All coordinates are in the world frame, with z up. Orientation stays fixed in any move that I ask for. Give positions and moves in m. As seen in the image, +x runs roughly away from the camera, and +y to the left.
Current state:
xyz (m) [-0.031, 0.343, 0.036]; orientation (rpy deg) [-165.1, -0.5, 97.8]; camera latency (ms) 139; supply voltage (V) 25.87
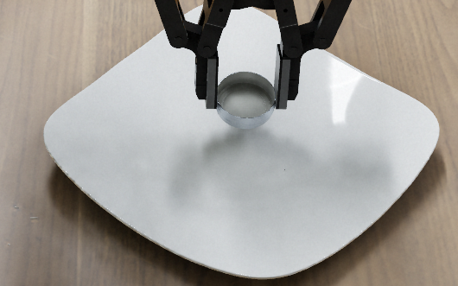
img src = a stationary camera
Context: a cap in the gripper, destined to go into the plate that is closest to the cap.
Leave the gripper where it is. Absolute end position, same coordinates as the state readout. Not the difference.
[-0.031, 0.343, 0.036]
